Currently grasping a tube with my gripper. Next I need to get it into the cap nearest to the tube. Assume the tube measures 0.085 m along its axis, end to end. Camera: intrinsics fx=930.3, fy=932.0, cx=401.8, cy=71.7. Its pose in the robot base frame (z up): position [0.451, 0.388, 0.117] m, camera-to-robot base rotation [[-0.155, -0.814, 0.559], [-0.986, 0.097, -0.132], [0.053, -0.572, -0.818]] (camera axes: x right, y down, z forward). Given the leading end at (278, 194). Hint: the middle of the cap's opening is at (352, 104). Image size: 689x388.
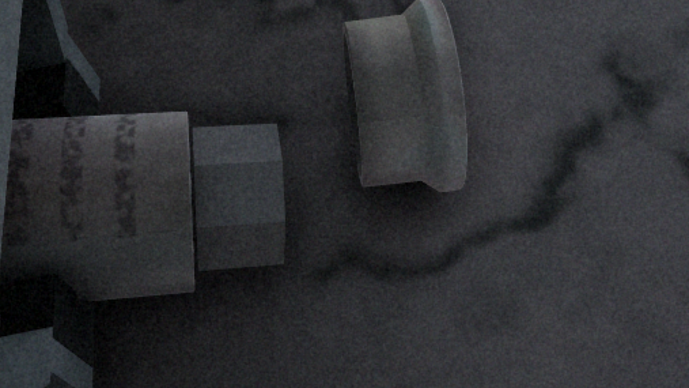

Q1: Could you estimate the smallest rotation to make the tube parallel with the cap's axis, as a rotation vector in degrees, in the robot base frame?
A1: [-8, 0, 0]

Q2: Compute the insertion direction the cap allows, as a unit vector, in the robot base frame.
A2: [0.00, -1.00, 0.03]

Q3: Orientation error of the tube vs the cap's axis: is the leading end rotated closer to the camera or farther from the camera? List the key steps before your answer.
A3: Leading end at (278, 194)
30 mm back along its center line: (86, 207)
If it were straight, that would be at (91, 218)
The difference has a component of 5.6 px closer to the camera
At about 1.55 px/mm, that's 5.6 / 1.55 = 3.6 mm
Its rear end leans asin(3.6 / 30) = 7° that way, so its leading end points farther from the camera
=> Farther

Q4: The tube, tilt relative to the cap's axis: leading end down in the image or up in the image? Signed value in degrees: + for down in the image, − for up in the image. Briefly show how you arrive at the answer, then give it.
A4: Leading end at (278, 194)
30 mm back along its center line: (86, 207)
If it were straight, that would be at (91, 218)
The difference has a component of 12.3 px up in the image
At about 6.35 px/mm, that's 12.3 / 6.35 = 1.9 mm
Its rear end leans asin(1.9 / 30) = 4° that way, so its leading end points down in the image
=> 4

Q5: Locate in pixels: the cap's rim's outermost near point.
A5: (355, 100)

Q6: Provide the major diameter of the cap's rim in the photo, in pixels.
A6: 146 px

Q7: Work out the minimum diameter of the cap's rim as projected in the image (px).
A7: 7 px

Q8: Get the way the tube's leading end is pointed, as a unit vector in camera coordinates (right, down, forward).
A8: [0.97, -0.04, 0.22]

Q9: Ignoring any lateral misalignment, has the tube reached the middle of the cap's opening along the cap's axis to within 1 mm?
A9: No

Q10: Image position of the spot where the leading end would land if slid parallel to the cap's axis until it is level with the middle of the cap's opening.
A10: (363, 183)

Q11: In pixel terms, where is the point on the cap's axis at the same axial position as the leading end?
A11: (271, 114)
